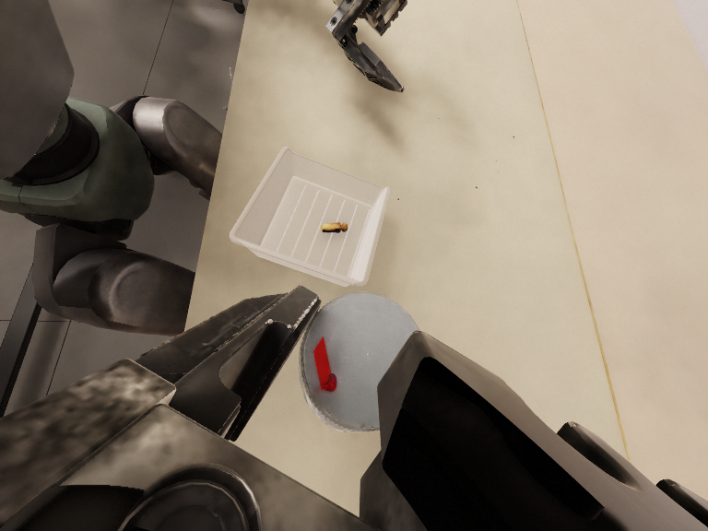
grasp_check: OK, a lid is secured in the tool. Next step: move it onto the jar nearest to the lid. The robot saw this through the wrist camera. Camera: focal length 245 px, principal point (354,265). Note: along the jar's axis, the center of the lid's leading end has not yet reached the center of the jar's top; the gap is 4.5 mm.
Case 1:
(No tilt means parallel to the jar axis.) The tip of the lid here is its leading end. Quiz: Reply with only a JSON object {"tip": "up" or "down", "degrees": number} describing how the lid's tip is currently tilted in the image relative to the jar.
{"tip": "down", "degrees": 7.6}

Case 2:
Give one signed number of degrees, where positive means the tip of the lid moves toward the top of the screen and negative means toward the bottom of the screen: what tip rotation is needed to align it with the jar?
7.6

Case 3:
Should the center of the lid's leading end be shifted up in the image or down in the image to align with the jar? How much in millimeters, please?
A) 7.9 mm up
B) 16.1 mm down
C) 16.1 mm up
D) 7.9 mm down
D
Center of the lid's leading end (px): (361,355)
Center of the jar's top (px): (359,374)
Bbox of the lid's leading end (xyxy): [298, 296, 418, 428]
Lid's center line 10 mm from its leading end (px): (369,354)
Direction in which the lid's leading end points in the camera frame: [-0.24, 0.38, 0.89]
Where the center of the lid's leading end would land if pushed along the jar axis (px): (359,354)
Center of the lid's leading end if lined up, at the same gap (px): (361,376)
